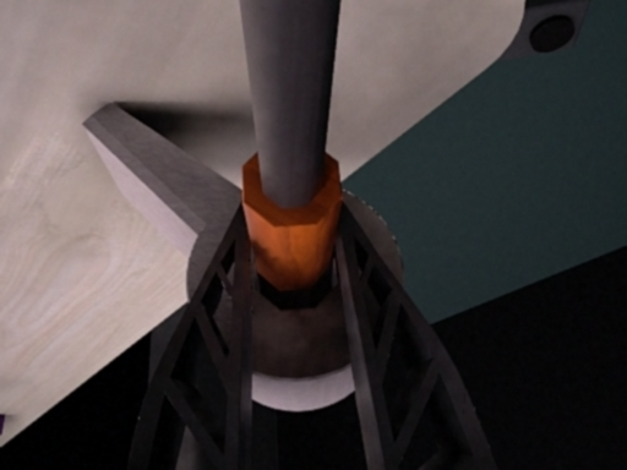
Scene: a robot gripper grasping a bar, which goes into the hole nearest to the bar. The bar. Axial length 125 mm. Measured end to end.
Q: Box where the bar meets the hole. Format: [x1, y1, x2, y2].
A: [100, 60, 450, 410]
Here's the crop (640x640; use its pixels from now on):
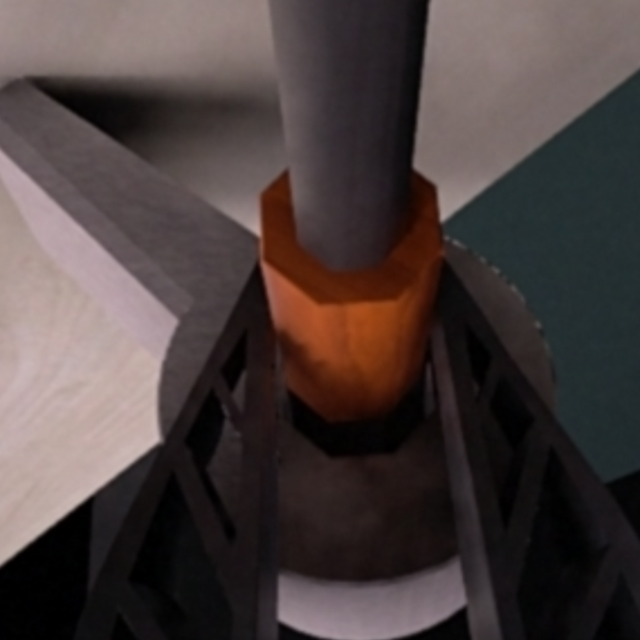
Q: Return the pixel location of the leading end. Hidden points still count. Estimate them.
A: (352, 358)
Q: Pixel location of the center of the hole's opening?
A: (357, 384)
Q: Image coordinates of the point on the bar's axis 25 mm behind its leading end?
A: (351, 280)
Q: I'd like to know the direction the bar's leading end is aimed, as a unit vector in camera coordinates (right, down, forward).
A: [-0.03, 0.37, 0.93]
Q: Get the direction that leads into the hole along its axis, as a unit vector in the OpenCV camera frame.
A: [-0.01, 0.46, 0.89]
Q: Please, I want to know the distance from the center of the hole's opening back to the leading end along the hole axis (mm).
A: 1.3
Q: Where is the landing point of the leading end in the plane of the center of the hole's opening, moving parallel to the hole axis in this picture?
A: (352, 362)
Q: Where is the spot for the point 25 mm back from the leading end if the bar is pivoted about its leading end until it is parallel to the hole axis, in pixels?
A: (346, 259)
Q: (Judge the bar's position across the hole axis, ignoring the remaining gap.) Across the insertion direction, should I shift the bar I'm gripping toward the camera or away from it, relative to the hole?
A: I should shift it toward the camera.
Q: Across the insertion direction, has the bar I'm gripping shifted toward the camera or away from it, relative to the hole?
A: It has shifted away from the camera.
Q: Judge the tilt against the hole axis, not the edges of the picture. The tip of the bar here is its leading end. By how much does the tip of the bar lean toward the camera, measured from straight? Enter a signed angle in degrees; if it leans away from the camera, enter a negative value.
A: -6°
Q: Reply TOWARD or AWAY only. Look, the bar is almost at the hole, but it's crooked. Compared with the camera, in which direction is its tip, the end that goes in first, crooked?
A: AWAY
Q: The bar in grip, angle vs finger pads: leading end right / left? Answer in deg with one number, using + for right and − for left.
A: 0
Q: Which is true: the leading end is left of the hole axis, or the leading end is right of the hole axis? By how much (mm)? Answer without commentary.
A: 0.5 mm left
